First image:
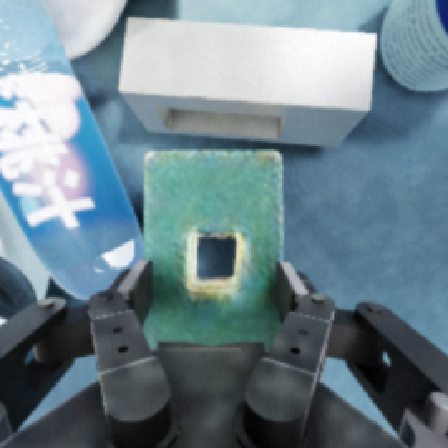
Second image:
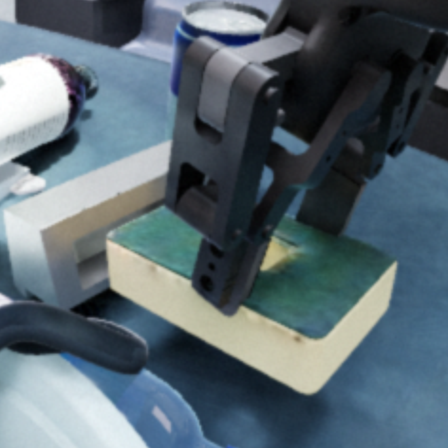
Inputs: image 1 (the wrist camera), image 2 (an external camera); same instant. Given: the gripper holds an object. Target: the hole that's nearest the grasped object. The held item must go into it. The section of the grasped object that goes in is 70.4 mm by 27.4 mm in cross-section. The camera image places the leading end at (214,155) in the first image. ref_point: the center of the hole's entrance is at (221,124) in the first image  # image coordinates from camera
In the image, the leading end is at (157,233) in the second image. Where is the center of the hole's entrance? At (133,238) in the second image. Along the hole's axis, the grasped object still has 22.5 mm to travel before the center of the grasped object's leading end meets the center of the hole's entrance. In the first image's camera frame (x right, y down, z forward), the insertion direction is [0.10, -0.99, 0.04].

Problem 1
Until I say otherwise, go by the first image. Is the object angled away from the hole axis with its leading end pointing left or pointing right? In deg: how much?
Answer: Left, 6°

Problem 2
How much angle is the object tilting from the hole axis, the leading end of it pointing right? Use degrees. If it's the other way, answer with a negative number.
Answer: -6

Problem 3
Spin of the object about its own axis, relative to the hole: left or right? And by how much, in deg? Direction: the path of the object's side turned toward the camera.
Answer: Right, 3°

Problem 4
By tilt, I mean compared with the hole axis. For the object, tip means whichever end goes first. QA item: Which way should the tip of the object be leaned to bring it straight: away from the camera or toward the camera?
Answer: The tip should be leaned 4° away from the camera.

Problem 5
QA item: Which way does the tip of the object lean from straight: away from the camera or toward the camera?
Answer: The tip leans 4° toward the camera.

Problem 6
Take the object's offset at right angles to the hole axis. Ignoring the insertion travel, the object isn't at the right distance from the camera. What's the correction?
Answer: Move it farther from the camera.

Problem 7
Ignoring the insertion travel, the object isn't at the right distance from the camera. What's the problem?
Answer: It's too close to the camera.
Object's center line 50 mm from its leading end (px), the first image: (214,248)
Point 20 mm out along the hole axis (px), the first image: (217,157)
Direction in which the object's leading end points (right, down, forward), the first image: [0.00, -1.00, -0.04]
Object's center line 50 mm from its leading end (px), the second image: (240,268)
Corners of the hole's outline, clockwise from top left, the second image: (71,241), (181,189), (187,235), (82,291)
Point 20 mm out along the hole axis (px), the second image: (158,249)
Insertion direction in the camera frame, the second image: [-0.71, -0.33, 0.63]
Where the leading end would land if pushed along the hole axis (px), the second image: (129,220)
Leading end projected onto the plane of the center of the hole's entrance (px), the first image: (218,115)

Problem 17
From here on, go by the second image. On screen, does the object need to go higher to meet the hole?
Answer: No

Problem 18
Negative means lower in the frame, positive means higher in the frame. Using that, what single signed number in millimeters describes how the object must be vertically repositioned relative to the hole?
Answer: -7 mm

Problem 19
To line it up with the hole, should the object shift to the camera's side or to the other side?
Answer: the other side

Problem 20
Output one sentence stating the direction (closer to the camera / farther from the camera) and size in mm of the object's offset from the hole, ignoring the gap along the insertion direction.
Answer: The object is 7 mm closer to the camera.
